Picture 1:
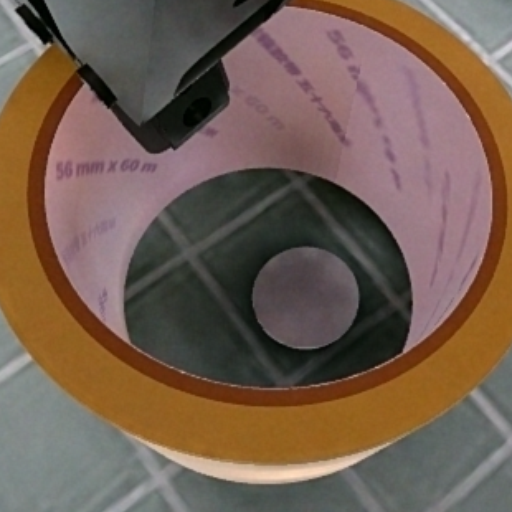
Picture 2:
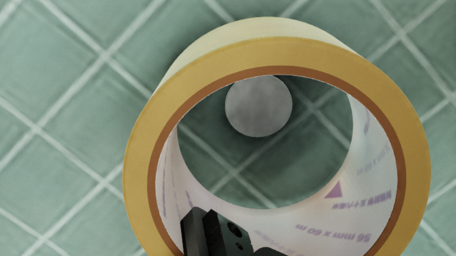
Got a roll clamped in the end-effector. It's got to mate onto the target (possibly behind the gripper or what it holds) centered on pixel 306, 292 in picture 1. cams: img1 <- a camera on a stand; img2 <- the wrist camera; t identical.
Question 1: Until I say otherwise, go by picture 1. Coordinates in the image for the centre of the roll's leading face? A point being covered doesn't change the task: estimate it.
[271, 290]

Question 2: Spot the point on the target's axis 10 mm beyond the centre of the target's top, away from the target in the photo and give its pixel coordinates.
[305, 279]

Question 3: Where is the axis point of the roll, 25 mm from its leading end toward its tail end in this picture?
[273, 247]

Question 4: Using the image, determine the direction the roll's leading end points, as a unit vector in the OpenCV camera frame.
[-0.09, 0.36, 0.93]

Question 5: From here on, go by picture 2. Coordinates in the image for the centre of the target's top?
[259, 108]

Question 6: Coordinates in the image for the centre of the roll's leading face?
[264, 131]

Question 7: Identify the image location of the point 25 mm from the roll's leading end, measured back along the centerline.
[268, 155]

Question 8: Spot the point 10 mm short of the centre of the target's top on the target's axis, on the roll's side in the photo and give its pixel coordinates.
[261, 117]

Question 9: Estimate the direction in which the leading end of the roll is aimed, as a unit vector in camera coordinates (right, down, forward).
[0.01, -0.34, 0.94]

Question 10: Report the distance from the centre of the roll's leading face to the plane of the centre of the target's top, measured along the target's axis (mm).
4.8 mm

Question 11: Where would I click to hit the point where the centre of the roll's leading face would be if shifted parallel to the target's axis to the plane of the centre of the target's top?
[263, 127]

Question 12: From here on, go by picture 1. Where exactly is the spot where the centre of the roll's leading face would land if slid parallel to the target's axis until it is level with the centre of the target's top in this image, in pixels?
[272, 296]

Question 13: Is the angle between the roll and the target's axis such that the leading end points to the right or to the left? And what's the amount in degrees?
Left, 5 degrees

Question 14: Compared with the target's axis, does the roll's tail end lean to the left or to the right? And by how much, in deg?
Right, 5 degrees
